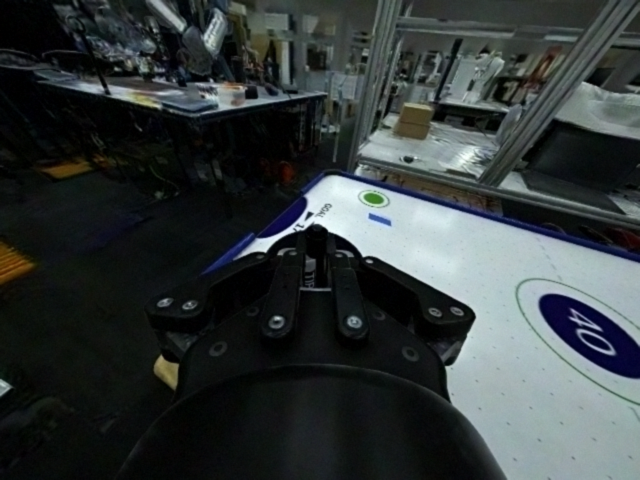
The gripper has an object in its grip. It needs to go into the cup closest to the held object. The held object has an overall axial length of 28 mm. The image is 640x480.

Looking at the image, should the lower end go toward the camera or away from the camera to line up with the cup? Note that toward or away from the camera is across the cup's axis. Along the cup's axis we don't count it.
toward
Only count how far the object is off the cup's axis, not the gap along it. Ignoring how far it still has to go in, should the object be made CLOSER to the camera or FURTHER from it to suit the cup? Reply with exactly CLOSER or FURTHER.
CLOSER
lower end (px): (315,252)
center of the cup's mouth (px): (315,264)
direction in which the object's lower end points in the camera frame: [-0.07, 0.73, 0.68]
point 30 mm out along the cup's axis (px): (317,238)
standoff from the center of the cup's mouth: 4.9 mm
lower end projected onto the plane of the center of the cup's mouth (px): (315,256)
